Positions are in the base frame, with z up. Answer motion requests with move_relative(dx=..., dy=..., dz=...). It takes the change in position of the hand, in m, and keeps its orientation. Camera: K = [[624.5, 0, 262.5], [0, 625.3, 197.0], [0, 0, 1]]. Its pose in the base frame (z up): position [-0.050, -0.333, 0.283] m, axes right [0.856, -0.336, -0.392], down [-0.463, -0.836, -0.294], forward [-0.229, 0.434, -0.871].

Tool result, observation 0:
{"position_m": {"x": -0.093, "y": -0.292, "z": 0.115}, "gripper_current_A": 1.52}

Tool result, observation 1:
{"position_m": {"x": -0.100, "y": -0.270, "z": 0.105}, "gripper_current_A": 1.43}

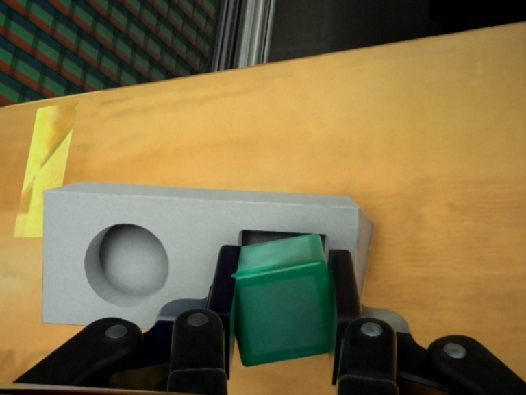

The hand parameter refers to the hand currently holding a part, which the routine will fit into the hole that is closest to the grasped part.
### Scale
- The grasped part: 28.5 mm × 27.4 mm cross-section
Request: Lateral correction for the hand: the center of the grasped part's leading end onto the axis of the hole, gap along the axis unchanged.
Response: move_relative(dx=0.000, dy=0.000, dz=0.000)

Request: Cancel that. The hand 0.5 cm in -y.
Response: move_relative(dx=0.000, dy=-0.005, dz=0.000)

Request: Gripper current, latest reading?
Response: 1.43 A
